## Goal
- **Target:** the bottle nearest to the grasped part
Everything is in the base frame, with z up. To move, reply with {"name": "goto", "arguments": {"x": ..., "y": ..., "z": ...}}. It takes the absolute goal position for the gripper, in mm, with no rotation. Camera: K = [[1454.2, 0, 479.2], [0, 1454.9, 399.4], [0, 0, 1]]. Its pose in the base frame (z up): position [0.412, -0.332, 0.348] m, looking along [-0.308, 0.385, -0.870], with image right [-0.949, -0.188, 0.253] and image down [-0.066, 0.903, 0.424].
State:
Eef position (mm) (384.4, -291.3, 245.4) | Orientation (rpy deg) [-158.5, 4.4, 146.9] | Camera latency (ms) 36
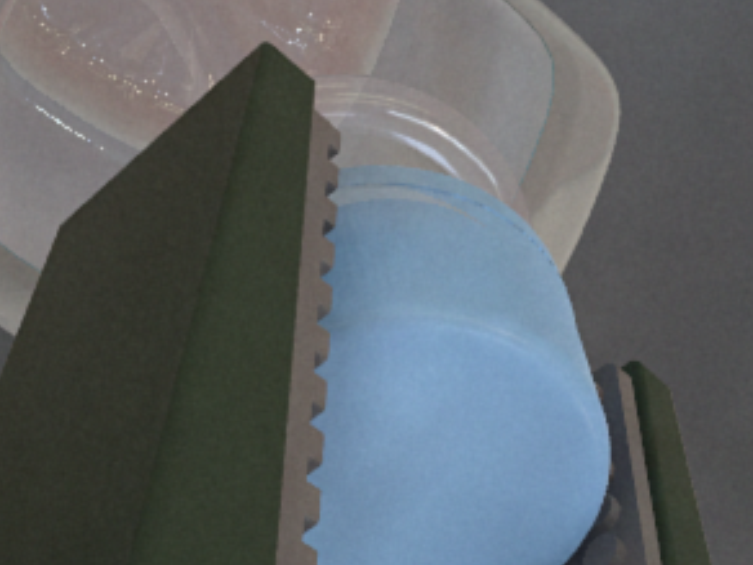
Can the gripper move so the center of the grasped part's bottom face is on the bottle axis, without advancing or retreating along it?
{"name": "goto", "arguments": {"x": 385.8, "y": -293.3, "z": 245.4}}

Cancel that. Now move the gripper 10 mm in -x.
{"name": "goto", "arguments": {"x": 374.4, "y": -291.3, "z": 245.4}}

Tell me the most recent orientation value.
[-158.5, 4.4, 146.9]
